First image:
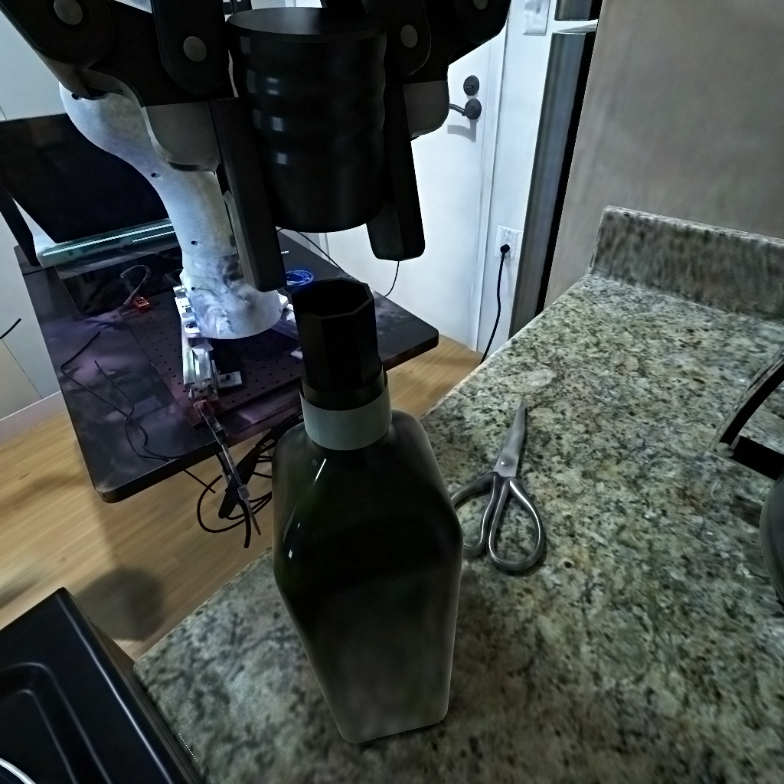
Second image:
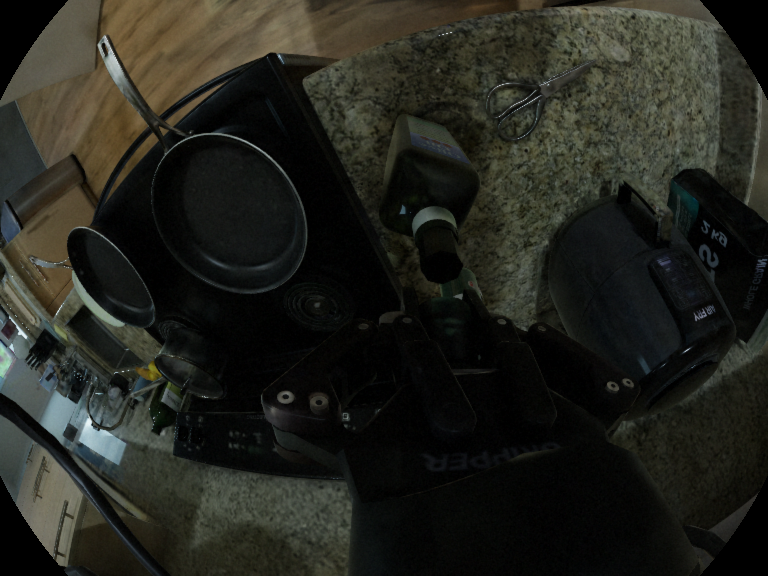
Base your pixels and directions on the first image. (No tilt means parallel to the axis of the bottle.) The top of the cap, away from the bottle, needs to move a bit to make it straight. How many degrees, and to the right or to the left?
3° to the left
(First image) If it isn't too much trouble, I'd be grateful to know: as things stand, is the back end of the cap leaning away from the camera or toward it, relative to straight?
Toward
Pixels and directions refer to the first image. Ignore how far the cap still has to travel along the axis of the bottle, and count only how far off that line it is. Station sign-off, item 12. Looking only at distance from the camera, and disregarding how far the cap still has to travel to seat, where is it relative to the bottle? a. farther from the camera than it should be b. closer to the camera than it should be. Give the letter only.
b
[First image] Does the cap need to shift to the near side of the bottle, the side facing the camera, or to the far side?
far
